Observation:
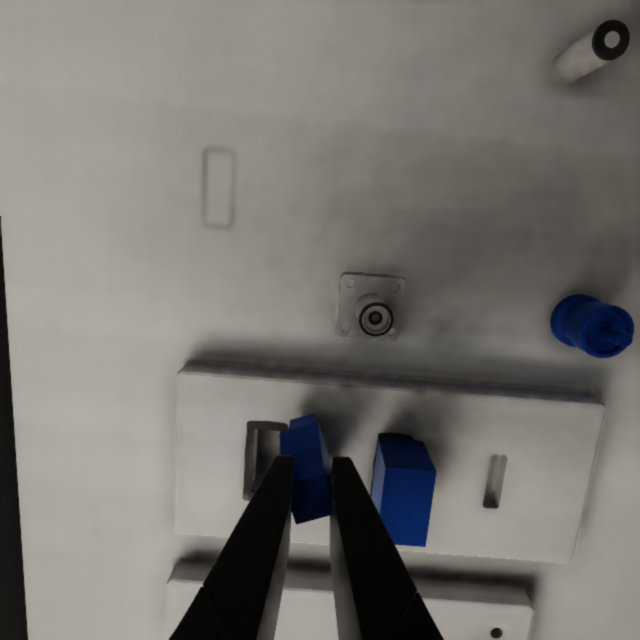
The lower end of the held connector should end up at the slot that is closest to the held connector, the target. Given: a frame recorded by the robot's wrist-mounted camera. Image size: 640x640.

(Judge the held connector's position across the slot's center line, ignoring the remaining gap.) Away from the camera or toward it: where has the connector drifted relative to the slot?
Toward it
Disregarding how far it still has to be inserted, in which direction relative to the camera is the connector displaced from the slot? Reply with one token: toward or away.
toward
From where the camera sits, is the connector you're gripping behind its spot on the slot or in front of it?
In front
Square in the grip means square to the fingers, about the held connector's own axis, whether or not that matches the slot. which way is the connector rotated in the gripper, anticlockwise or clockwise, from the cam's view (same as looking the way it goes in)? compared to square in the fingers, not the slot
anticlockwise
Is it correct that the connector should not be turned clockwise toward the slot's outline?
No
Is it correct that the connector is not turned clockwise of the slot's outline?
Yes
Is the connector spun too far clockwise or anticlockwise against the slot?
anticlockwise
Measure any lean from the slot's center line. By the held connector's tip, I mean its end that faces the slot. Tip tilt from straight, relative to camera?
3° away from the camera.
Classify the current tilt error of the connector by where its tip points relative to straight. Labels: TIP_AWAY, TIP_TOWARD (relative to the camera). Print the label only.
TIP_AWAY
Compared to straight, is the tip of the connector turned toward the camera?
No
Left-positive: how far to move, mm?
12.0 mm
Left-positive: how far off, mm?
-12.0 mm
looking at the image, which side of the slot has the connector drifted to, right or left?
right
